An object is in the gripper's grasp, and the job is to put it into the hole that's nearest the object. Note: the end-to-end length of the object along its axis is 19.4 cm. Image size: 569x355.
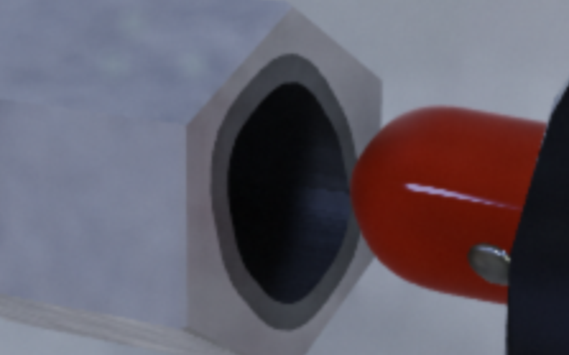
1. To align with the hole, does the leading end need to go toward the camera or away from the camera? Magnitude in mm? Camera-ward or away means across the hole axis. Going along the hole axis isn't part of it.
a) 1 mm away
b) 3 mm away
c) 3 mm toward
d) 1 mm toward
c

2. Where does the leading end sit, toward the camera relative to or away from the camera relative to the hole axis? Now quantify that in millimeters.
3 mm away
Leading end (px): (363, 186)
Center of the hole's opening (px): (292, 194)
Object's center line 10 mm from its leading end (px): (459, 201)
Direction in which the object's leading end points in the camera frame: [-0.92, -0.14, 0.37]
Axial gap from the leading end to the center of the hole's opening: 5 mm
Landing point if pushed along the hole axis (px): (315, 178)
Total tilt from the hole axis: 1°
